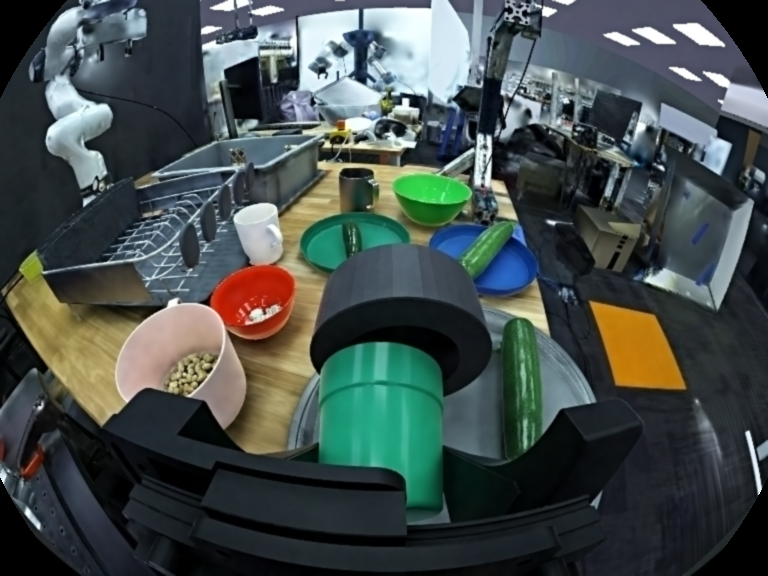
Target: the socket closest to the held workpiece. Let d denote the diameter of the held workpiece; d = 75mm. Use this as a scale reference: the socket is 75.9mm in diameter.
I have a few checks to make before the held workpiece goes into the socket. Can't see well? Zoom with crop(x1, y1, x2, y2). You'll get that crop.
crop(240, 270, 490, 520)
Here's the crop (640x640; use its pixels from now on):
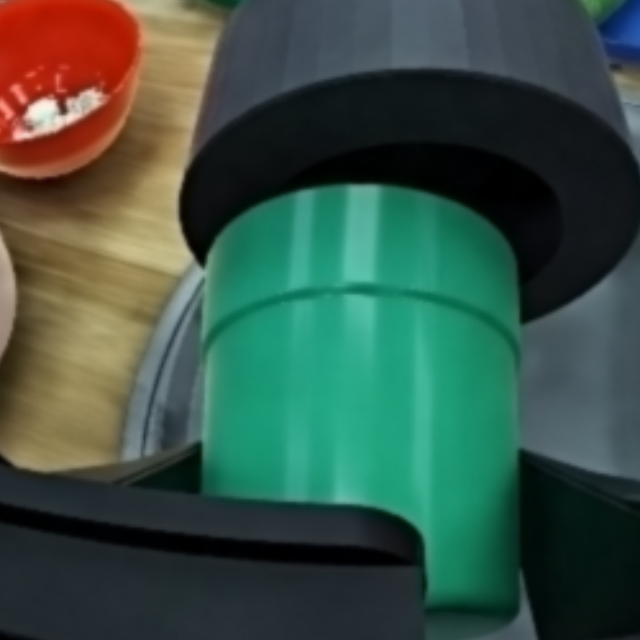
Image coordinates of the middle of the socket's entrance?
[413, 242]
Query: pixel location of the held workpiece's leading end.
[361, 286]
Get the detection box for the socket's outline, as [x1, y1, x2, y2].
[260, 142, 565, 314]
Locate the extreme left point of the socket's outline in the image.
[261, 240]
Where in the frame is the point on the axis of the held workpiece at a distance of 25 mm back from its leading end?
[360, 376]
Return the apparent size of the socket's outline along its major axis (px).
304
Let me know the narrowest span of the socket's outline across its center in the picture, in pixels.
172
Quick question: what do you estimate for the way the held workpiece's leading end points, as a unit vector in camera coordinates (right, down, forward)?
[0.00, -0.60, 0.80]
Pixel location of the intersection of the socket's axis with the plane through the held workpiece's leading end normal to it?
[414, 283]
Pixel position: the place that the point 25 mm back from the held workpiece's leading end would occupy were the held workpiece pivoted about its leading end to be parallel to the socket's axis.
[359, 379]
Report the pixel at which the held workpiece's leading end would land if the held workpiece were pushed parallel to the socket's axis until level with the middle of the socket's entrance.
[362, 245]
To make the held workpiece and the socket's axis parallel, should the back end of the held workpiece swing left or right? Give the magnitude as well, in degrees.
1° left
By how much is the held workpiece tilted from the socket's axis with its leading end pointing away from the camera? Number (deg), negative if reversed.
+4
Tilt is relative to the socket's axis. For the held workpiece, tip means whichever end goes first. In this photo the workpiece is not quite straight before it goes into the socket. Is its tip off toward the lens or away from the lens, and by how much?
Away from the lens, 4°
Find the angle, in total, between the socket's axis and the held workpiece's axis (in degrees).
4
